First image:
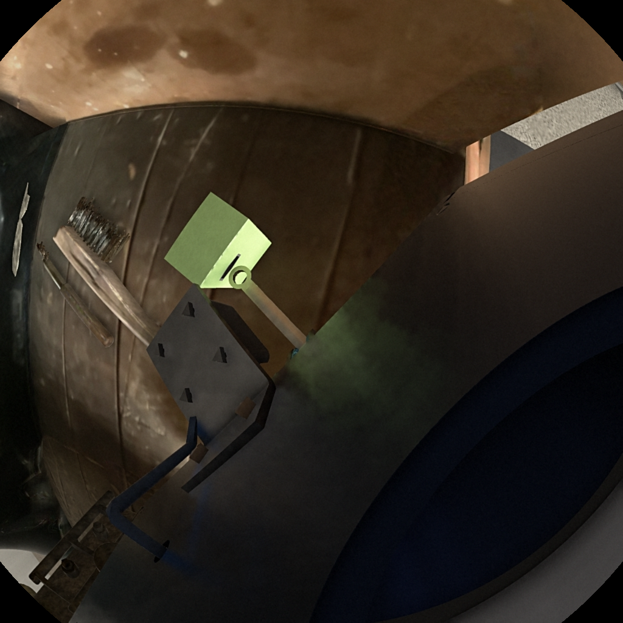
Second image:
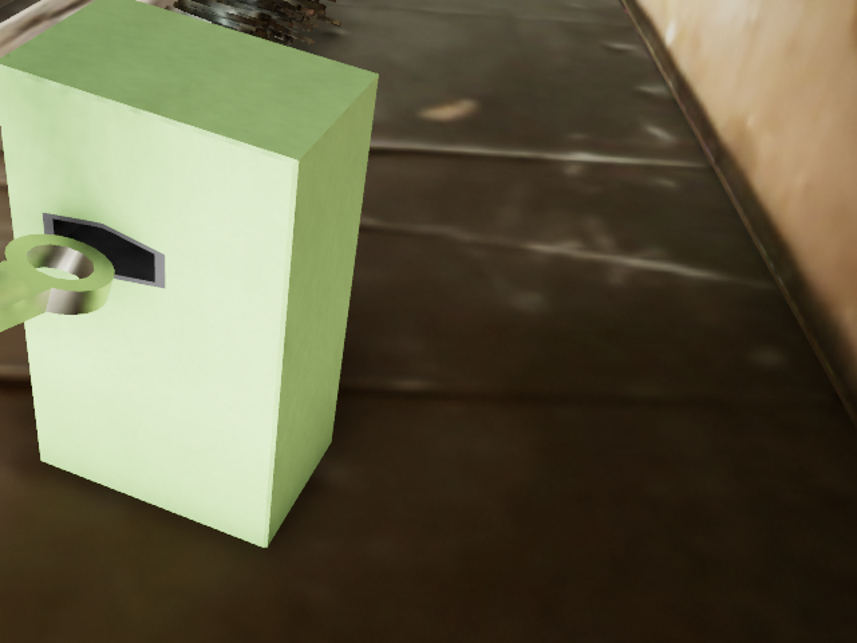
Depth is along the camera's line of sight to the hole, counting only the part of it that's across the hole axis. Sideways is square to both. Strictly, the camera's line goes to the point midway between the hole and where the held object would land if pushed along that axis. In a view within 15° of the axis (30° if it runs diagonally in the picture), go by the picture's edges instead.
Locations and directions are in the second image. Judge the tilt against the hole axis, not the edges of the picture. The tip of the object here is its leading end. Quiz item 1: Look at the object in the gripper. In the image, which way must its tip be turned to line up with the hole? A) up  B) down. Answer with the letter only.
A

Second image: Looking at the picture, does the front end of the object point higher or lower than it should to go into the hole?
lower

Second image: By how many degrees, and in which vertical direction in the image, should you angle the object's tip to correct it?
14.3° up

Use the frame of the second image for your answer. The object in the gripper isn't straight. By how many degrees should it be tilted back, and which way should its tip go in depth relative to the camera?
8.7°, tip toward the camera
